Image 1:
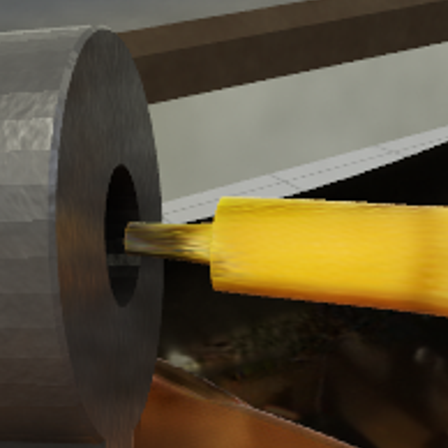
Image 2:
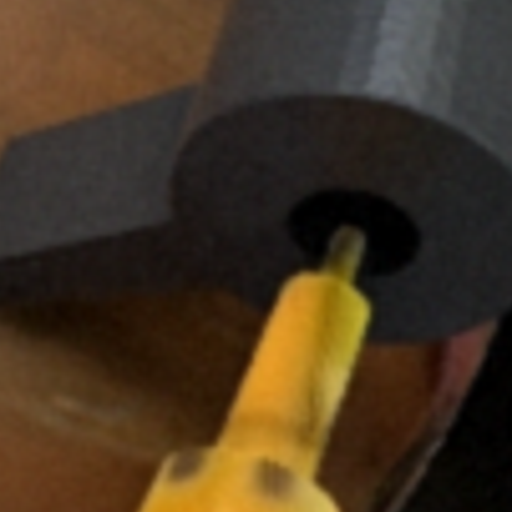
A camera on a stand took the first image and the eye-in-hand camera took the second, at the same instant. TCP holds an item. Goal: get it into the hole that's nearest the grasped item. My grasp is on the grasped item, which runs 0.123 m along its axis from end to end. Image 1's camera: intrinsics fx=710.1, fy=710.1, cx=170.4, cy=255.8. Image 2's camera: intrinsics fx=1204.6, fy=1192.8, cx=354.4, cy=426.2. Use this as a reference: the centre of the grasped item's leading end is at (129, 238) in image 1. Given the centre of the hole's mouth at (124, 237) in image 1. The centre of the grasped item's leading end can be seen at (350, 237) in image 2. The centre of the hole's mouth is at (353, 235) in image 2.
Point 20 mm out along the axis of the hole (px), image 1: (291, 232)
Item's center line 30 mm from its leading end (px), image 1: (388, 254)
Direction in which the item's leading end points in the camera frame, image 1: [-0.97, -0.06, 0.24]
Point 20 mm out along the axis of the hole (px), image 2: (325, 359)
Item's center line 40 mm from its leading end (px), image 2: (254, 498)
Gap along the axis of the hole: 0.6 mm
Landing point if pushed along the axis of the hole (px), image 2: (351, 234)
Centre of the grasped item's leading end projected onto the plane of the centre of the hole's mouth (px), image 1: (124, 238)
